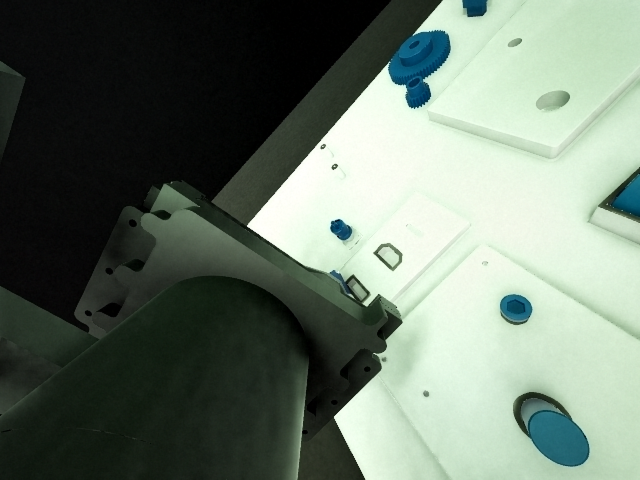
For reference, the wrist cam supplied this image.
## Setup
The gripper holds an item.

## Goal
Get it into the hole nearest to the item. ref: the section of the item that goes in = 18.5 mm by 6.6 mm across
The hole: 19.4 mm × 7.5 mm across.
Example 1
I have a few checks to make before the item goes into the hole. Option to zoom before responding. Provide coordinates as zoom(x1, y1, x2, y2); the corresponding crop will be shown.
zoom(300, 240, 400, 340)
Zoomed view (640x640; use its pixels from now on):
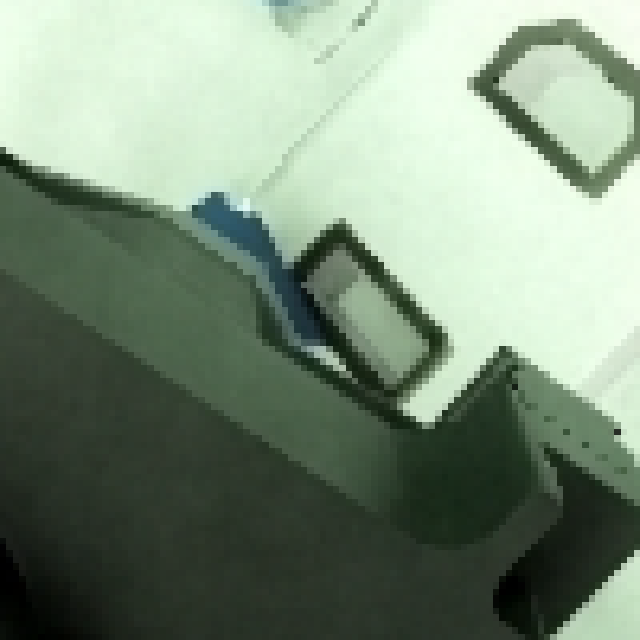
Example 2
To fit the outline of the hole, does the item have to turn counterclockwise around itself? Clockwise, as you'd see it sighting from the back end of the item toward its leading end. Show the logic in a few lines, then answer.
Across its leading end, its midline runs from (240, 226) to (305, 356)
Matched to the hole, that would run from (226, 239) to (319, 343)
So it's rolled about 16° clockwise
So: Yes
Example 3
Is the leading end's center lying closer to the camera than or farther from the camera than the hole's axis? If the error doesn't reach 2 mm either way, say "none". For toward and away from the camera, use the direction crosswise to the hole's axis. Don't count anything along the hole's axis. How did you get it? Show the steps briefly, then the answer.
Leading end at (271, 290), hole at (362, 313)
Gap along the axis ≈ 6.4 mm
Pushed straight in, it lands at (295, 302)
Its miss has a component of 65.4 px farther from the camera
Scale that way ≈ 6.96 px/mm
Offset = 65.4 / 6.96 = 9.4 mm
So: Farther
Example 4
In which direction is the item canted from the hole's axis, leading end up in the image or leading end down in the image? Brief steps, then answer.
Leading end at (271, 290)
10 mm back along its center line: (230, 288)
If it were straight, that would be at (232, 269)
The difference has a component of 17.2 px down in the image
At about 8.33 px/mm, that's 17.2 / 8.33 = 2.1 mm
Its back end leans asin(2.1 / 10) = 12° that way, so its leading end points up in the image
So: Up
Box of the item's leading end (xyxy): [221, 213, 325, 369]
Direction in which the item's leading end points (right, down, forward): [0.57, 0.17, 0.80]
